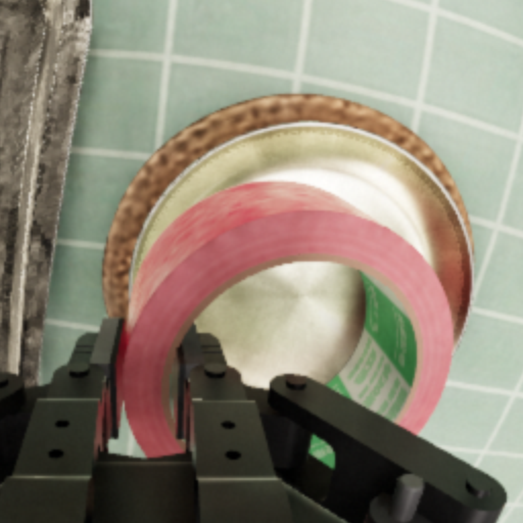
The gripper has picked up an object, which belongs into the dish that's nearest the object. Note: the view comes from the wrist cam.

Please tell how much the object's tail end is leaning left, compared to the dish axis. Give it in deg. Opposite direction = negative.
-9
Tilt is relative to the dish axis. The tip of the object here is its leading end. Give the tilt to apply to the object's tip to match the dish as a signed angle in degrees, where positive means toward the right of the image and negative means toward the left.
+9°
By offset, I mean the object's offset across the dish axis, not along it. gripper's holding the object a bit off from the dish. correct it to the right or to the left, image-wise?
to the right
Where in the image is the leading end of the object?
(269, 321)
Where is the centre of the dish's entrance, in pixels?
(309, 308)
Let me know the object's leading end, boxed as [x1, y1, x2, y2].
[129, 180, 395, 433]
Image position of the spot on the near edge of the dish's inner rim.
(268, 134)
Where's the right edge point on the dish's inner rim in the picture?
(470, 273)
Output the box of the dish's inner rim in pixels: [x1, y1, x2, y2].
[135, 131, 469, 442]
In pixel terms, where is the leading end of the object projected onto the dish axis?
(313, 321)
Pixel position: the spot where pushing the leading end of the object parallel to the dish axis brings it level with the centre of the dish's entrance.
(267, 309)
